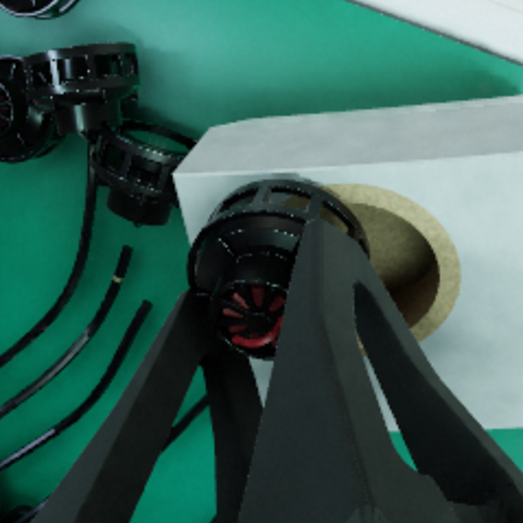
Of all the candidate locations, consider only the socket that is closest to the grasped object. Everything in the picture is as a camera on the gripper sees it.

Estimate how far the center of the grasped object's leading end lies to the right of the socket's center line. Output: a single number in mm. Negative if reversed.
-17

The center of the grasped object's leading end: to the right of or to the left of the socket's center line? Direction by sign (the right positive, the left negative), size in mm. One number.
-17

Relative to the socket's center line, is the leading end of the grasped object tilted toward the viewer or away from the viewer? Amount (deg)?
toward, 1.1°

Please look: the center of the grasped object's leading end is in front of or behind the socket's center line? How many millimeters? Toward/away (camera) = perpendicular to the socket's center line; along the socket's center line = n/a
in front, 4 mm

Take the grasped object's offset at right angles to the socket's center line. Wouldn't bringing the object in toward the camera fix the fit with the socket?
No

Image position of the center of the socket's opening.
(353, 277)

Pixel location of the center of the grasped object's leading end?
(286, 250)

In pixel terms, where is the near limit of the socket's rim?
(377, 206)

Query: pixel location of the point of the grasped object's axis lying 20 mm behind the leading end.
(266, 304)

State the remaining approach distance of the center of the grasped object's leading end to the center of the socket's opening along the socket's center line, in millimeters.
3 mm

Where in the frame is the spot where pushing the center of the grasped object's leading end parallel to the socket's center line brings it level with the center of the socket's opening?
(289, 244)
